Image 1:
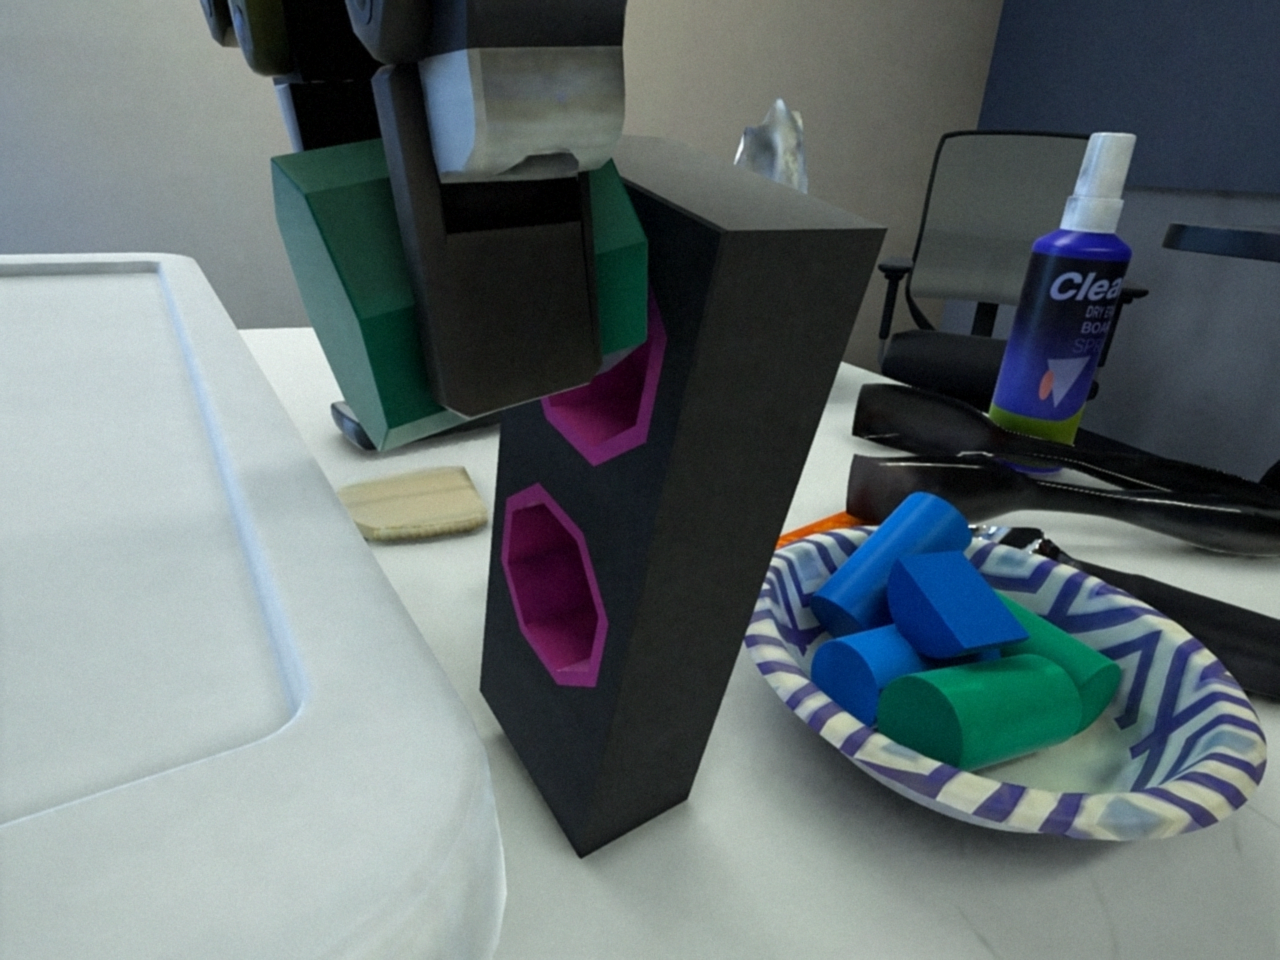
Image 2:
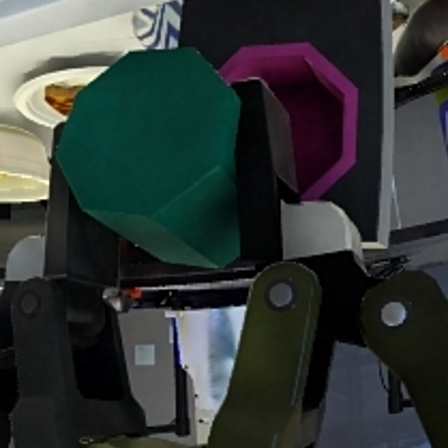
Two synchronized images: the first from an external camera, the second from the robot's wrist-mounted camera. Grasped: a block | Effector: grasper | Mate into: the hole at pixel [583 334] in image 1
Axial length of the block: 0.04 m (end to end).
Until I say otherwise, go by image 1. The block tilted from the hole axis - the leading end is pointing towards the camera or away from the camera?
towards

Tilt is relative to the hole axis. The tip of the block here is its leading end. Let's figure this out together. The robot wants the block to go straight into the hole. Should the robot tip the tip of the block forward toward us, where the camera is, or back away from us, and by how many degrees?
Back away from us, 5 degrees.

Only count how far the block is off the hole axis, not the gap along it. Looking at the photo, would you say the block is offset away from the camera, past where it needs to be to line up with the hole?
No

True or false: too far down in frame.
False

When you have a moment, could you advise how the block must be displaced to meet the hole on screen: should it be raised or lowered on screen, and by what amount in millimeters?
Lowered, 15 mm
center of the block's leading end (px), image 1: (581, 247)
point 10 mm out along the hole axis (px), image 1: (537, 339)
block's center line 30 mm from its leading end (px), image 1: (398, 297)
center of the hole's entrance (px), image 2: (269, 126)
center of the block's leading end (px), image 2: (208, 195)
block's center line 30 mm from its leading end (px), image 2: (159, 146)
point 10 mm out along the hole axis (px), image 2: (258, 117)
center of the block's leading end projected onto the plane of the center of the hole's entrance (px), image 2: (222, 201)
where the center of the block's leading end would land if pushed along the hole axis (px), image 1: (634, 246)
